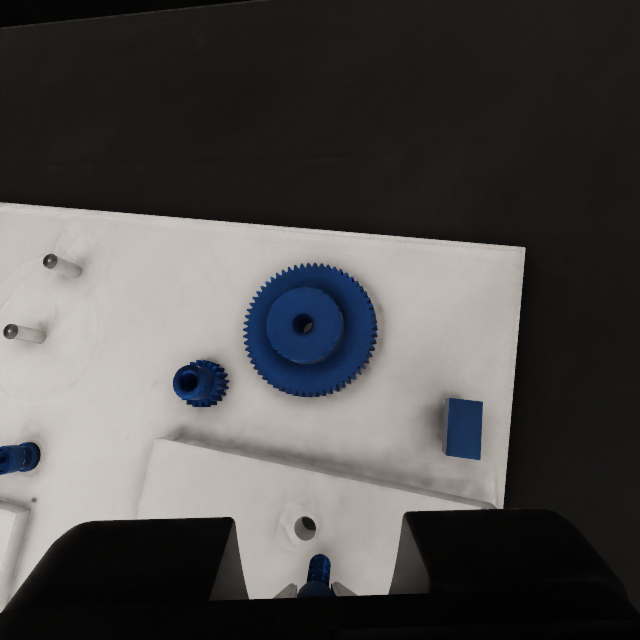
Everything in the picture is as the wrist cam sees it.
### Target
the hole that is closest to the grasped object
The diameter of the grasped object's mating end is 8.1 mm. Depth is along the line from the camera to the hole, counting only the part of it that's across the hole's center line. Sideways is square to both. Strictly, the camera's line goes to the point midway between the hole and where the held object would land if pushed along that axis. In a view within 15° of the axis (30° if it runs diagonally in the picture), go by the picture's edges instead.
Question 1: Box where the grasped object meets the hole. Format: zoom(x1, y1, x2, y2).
zoom(270, 470, 440, 640)
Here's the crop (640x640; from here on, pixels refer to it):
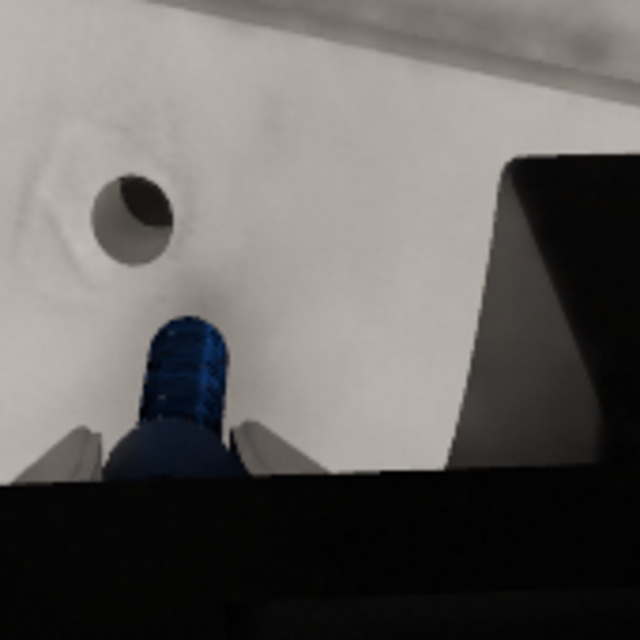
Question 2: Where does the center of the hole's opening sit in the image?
(132,220)
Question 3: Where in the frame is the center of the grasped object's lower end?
(189,352)
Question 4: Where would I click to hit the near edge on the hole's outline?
(154,183)
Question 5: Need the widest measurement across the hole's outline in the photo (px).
90 px
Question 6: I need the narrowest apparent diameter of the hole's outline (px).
80 px
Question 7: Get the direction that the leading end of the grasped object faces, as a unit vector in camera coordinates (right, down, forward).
[0.07, 0.00, 1.00]
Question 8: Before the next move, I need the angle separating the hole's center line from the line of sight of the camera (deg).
20°
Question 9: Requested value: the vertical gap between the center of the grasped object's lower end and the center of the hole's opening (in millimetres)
4.6 mm
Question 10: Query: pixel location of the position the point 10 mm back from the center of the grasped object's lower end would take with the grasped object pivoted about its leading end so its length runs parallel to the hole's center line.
(170,391)
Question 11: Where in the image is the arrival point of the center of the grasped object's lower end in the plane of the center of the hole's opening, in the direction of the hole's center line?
(197,336)
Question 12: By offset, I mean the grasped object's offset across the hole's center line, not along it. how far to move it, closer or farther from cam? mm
closer, 5.3 mm
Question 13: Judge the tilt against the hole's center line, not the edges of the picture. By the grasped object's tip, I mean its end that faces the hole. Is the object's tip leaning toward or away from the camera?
It's leaning toward the camera.
